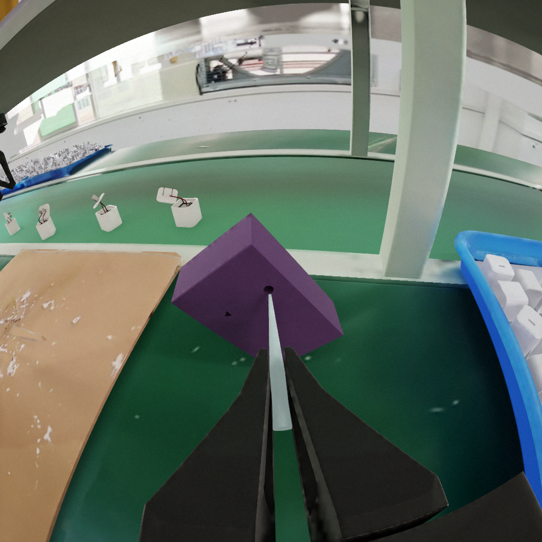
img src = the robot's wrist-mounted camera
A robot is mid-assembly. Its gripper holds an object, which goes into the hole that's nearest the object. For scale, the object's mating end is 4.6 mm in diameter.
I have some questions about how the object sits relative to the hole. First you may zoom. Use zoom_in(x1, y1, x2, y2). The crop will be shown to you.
zoom_in(220, 260, 320, 360)
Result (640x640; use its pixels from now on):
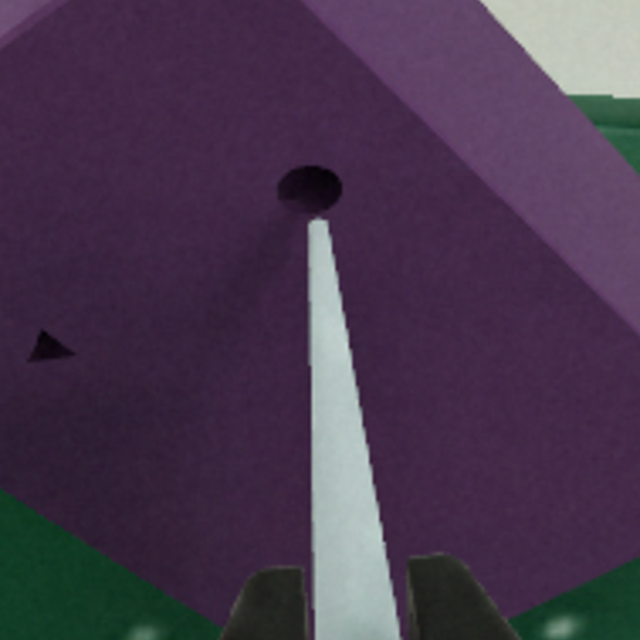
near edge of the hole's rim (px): (307, 165)
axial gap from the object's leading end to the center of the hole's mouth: 3.5 mm
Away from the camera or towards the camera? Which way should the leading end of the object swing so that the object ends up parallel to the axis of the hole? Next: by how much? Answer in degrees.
7° away
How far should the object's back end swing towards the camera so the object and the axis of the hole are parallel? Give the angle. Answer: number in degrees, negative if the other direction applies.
+7
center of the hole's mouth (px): (309, 190)
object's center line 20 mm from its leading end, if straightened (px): (337, 424)
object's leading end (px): (318, 225)
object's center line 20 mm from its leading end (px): (338, 443)
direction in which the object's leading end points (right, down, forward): [-0.07, -0.71, 0.70]
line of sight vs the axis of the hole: 43°
